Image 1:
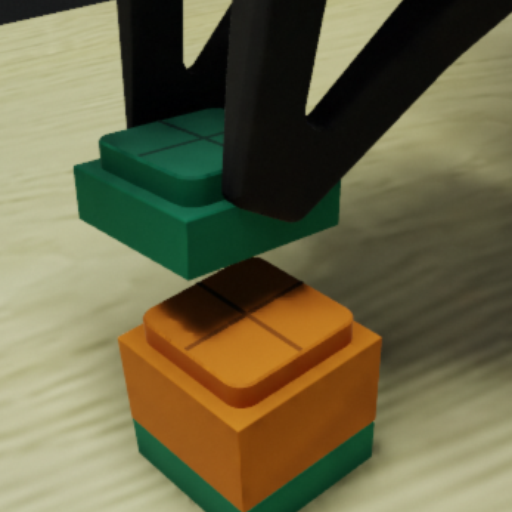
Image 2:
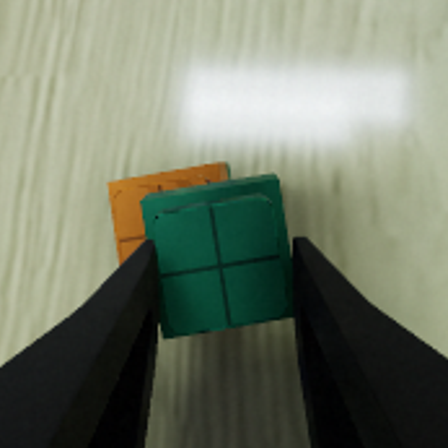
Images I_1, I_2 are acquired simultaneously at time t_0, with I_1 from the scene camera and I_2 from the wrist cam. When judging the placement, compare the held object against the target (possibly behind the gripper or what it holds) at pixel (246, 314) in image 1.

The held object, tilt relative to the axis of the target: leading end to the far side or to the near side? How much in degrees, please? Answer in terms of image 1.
Near side, 8 degrees
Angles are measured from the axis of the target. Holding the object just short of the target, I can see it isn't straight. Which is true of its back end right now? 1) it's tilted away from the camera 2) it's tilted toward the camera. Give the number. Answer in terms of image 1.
1
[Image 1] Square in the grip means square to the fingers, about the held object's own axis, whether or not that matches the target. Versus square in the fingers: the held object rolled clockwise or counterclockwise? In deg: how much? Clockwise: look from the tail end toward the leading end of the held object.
Counterclockwise, 8 degrees
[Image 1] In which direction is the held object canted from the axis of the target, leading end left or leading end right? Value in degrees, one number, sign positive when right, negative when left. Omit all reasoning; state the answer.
-3
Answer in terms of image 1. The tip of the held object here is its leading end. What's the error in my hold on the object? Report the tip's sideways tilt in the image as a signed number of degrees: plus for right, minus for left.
-3°
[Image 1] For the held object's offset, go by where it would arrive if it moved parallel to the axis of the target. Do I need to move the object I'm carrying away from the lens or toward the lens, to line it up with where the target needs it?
I need to move it toward the lens.
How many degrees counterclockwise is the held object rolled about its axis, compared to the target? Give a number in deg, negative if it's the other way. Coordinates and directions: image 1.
-1
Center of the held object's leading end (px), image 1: [206, 221]
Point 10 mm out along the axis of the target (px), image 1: [243, 263]
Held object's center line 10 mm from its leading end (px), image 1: [205, 164]
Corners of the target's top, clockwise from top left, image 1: [133, 314], [253, 249], [363, 314], [238, 392]
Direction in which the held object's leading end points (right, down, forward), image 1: [0.02, 0.83, 0.56]
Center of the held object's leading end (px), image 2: [221, 247]
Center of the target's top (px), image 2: [167, 233]
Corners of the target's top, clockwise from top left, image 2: [110, 190], [208, 173], [225, 276], [125, 293]
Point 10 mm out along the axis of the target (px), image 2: [157, 238]
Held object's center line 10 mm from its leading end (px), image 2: [220, 260]
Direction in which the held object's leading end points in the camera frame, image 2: [-0.03, -0.01, 1.00]
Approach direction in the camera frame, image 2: [0.08, 0.10, 0.99]
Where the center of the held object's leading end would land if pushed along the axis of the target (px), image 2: [225, 241]
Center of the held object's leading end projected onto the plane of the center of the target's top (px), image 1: [210, 266]
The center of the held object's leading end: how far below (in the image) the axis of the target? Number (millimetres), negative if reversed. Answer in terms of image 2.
2.0
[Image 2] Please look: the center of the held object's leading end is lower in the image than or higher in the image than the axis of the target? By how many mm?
Lower, 2.0 mm
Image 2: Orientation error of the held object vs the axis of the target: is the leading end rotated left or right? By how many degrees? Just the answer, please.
Left, 6 degrees
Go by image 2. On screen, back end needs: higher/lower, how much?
Higher, 6°
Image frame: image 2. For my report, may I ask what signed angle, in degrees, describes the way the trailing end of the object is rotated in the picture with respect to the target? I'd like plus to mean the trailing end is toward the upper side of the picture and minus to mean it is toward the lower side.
-6°
